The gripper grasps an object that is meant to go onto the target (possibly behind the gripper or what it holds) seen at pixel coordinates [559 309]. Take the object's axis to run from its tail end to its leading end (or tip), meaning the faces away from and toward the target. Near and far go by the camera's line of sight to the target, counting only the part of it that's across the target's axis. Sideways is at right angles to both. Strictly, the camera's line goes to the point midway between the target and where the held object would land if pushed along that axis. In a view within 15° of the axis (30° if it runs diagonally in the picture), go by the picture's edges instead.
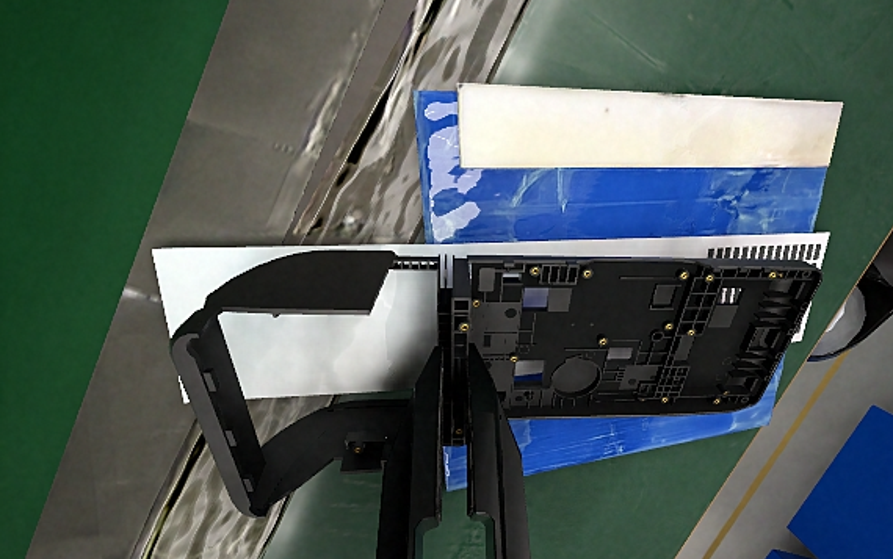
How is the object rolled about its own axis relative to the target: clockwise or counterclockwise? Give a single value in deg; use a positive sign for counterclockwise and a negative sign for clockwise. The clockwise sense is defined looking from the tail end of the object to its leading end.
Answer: 0
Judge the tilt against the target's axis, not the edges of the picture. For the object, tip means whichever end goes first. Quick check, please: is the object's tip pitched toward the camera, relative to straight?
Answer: Yes
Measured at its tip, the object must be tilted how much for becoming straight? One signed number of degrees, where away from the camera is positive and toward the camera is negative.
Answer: +4°
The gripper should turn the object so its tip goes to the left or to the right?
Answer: So the tip goes to the left.
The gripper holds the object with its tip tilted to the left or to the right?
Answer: The tip is tilted to the right.
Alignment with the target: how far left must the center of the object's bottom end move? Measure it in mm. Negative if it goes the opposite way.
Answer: -6.4
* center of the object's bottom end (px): (562, 333)
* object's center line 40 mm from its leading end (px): (593, 408)
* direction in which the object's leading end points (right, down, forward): [-0.11, -0.45, 0.89]
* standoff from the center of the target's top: 19.3 mm
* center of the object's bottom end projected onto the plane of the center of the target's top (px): (546, 315)
